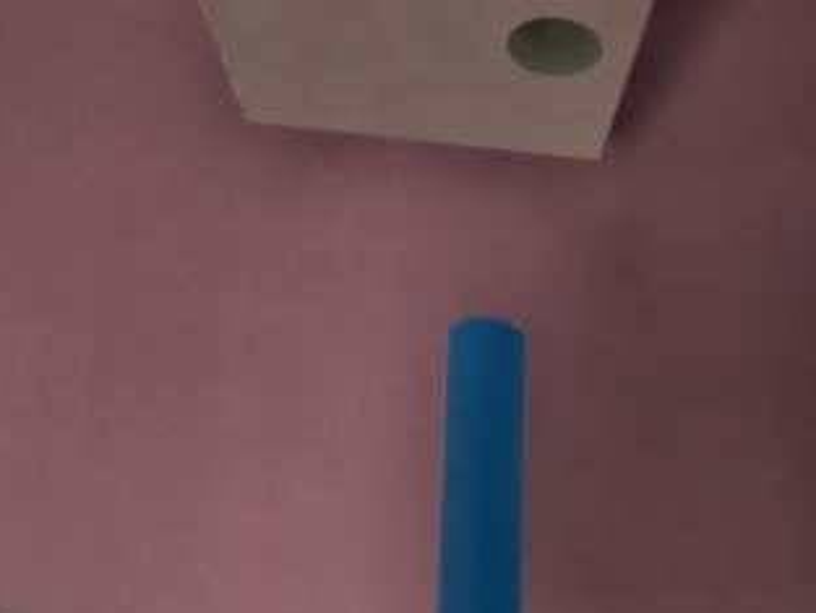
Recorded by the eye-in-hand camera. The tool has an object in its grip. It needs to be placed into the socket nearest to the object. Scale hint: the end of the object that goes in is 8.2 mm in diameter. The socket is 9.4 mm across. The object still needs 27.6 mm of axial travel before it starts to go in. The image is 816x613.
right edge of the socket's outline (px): (602, 52)
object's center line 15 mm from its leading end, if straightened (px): (481, 479)
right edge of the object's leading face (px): (527, 327)
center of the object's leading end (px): (486, 325)
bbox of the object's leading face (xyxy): [446, 314, 527, 334]
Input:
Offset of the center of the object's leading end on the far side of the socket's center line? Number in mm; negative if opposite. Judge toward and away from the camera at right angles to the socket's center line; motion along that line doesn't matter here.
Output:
-0.4
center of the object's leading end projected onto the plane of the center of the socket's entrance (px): (497, 40)
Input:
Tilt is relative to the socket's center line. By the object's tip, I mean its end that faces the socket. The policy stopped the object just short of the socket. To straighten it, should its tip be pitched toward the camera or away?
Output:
Its tip should be pitched away from the camera.
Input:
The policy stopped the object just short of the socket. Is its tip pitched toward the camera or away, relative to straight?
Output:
Its tip is pitched toward the camera.
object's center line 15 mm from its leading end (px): (482, 480)
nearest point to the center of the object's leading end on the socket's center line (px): (544, 330)
